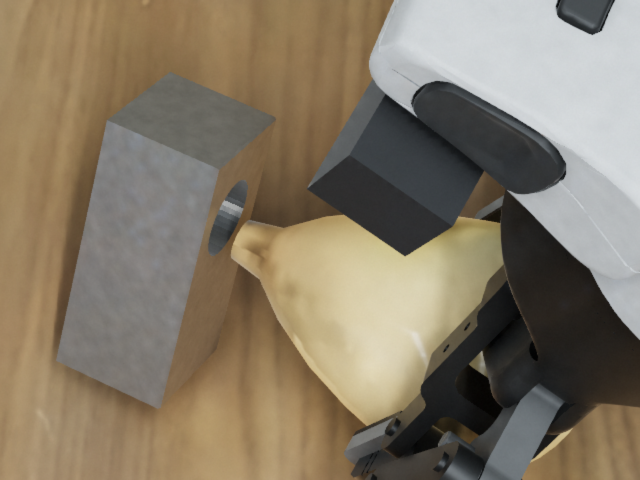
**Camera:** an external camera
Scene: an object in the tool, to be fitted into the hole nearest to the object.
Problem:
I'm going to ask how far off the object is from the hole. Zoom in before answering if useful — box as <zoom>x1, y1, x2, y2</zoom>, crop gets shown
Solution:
<zoom>90, 20, 480, 410</zoom>
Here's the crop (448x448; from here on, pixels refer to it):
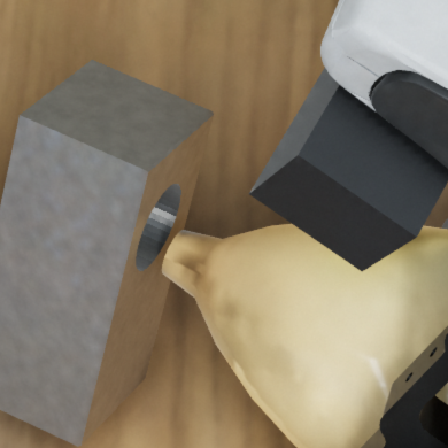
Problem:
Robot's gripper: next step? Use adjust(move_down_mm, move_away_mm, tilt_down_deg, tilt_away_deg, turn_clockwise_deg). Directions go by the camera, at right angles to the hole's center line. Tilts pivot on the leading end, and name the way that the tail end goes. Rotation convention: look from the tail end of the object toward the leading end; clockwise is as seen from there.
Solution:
adjust(-4.0, 0.0, -1, 0, 0)
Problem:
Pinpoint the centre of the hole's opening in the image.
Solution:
[158, 227]
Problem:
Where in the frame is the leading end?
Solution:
[170, 250]
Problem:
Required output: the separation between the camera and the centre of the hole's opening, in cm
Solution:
60.2 cm
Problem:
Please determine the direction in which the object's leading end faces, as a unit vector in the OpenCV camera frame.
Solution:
[-0.88, -0.41, 0.23]
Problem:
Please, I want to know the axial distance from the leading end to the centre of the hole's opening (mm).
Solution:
5.1
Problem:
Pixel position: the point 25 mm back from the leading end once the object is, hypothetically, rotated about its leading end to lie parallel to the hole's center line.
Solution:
[261, 290]
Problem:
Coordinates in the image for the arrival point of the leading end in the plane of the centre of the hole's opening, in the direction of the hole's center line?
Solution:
[151, 242]
